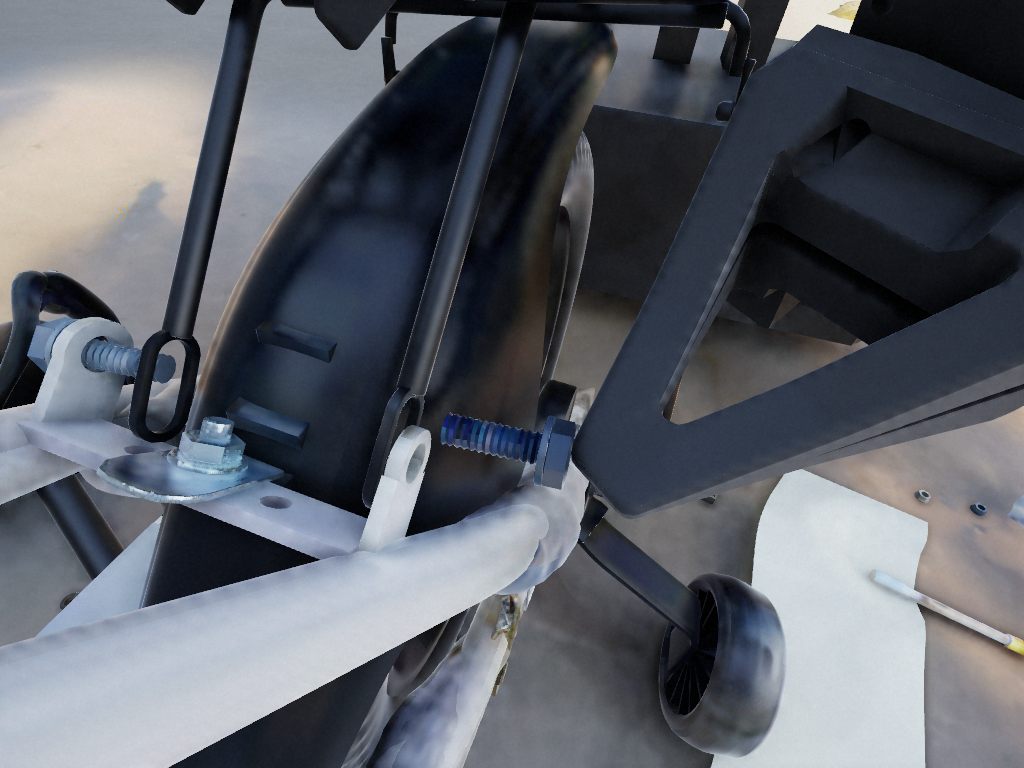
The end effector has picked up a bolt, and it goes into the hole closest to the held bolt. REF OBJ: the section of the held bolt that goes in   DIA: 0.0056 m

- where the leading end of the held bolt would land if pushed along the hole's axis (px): (432, 423)
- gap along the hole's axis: 3 mm
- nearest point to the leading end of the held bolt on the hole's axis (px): (430, 468)
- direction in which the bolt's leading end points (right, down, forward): [-0.97, -0.20, 0.16]
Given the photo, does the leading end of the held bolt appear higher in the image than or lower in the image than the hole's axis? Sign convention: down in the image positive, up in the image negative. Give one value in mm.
-7
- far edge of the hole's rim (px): (422, 464)
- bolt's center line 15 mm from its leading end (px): (529, 447)
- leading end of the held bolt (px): (446, 428)
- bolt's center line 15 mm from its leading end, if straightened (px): (528, 453)
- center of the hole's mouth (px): (416, 463)
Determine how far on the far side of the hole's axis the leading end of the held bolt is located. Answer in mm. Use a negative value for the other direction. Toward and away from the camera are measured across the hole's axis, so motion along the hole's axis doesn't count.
1
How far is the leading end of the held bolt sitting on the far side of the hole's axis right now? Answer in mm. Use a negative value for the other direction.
1
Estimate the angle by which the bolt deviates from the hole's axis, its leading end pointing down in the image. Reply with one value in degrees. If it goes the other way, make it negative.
4.2
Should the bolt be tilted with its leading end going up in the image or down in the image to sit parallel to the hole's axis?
up
